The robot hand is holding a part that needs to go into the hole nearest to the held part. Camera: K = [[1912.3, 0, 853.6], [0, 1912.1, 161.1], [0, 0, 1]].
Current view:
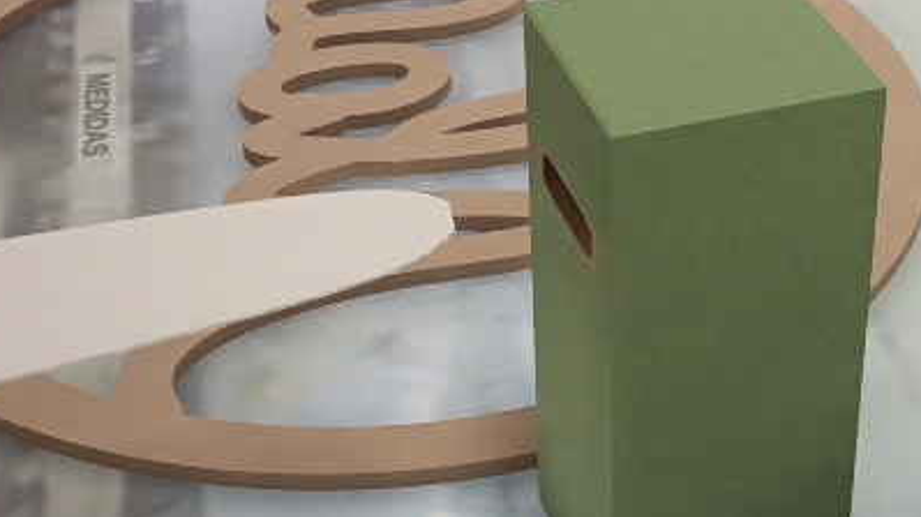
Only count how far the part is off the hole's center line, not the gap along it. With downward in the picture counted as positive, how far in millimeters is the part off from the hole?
-1.2 mm

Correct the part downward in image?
Yes

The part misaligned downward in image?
No

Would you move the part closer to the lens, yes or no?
No

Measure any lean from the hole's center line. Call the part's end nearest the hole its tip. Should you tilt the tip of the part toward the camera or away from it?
away
